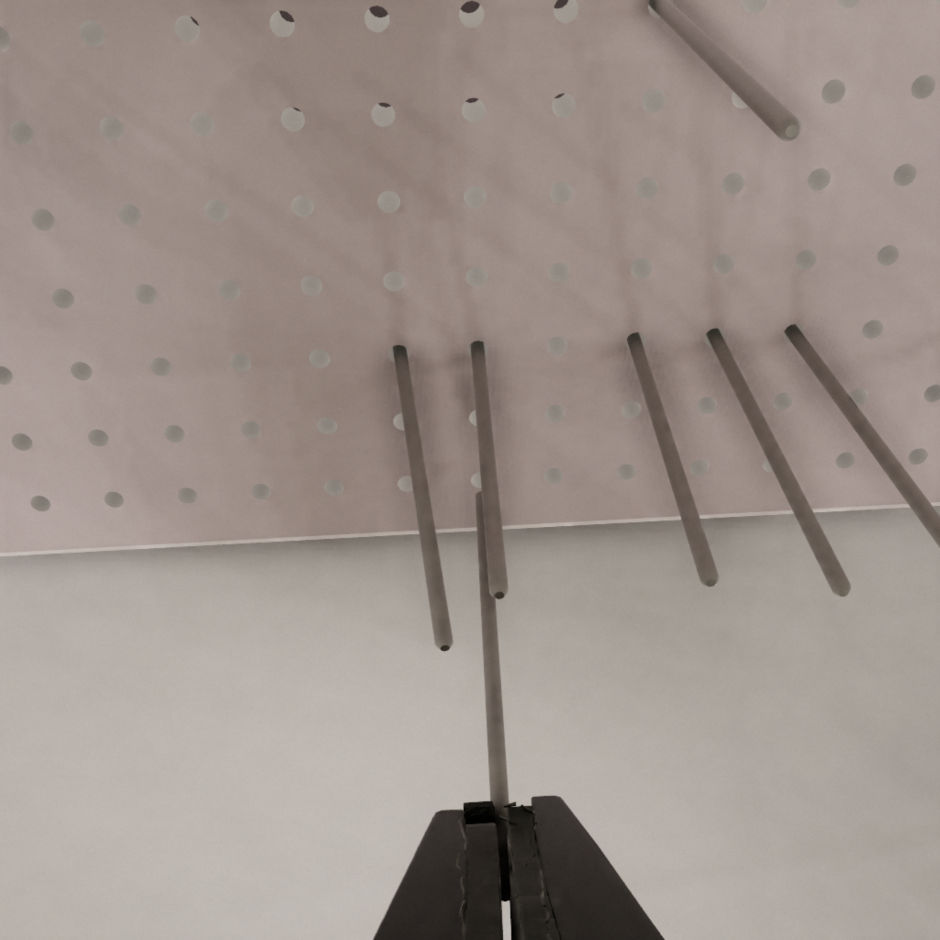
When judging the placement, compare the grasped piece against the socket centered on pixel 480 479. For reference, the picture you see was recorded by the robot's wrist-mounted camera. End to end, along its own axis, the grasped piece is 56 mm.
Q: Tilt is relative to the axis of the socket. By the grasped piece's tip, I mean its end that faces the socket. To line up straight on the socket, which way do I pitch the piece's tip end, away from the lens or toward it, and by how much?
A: Away from the lens, 3°
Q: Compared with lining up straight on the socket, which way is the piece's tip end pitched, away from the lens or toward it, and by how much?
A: Toward the lens, 3°
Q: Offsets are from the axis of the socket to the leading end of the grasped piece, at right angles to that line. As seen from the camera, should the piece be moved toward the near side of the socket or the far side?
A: far
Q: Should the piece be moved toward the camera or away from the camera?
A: away from the camera
